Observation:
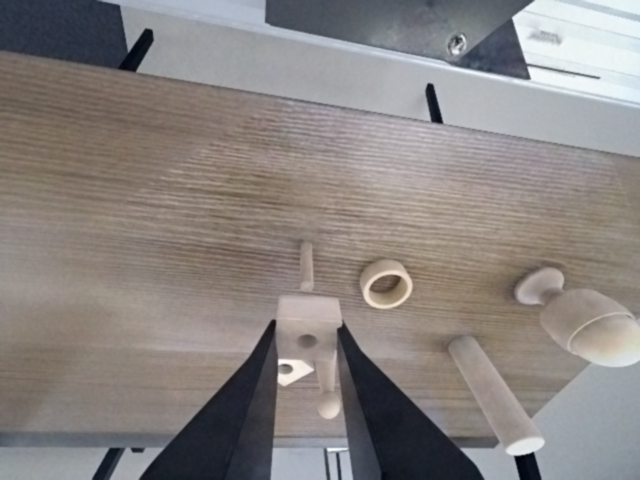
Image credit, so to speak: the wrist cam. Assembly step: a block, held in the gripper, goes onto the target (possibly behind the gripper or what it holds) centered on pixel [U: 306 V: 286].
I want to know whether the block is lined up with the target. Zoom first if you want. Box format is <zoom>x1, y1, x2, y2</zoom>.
<zoom>270, 250, 380, 360</zoom>
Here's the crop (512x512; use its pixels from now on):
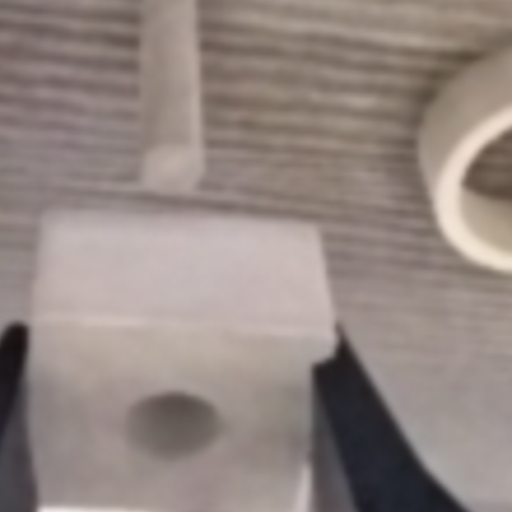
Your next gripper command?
It's lined up and straight, so push it straight on.
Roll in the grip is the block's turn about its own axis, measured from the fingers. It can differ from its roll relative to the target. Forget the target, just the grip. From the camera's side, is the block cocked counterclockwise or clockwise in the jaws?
clockwise
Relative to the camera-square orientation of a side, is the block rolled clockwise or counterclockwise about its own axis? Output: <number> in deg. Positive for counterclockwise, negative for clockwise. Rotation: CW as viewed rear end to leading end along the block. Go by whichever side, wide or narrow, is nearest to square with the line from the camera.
-7.6
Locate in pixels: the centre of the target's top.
(170, 171)
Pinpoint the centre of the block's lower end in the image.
(169, 309)
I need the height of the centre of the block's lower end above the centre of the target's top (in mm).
24
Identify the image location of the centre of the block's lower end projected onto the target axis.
(171, 311)
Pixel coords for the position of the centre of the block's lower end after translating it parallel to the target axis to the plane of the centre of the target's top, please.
(168, 169)
